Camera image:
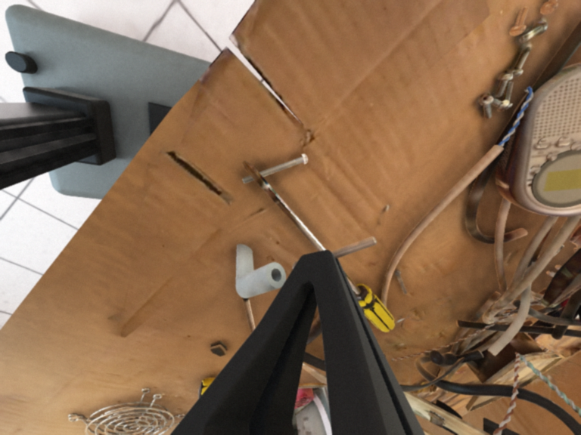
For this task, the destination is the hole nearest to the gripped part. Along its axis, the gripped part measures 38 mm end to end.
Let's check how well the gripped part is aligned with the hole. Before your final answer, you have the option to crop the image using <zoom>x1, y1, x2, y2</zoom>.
<zoom>260, 210, 370, 320</zoom>
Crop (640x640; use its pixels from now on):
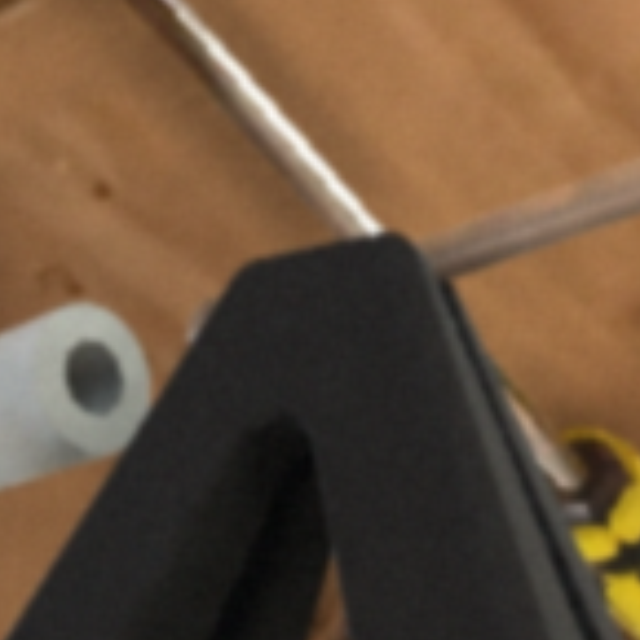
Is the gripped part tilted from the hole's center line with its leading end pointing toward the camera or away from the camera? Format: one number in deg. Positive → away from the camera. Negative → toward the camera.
-14
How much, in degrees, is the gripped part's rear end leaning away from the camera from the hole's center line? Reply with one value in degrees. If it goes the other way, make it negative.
14
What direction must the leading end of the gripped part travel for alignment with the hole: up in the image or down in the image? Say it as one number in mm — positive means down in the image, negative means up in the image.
-0.4
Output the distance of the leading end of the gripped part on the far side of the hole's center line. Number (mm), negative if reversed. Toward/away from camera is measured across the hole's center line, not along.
-0.1
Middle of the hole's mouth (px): [94, 376]
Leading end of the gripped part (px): [198, 344]
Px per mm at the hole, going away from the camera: 8.8
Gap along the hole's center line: 12.7 mm
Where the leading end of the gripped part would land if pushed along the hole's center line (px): [95, 382]
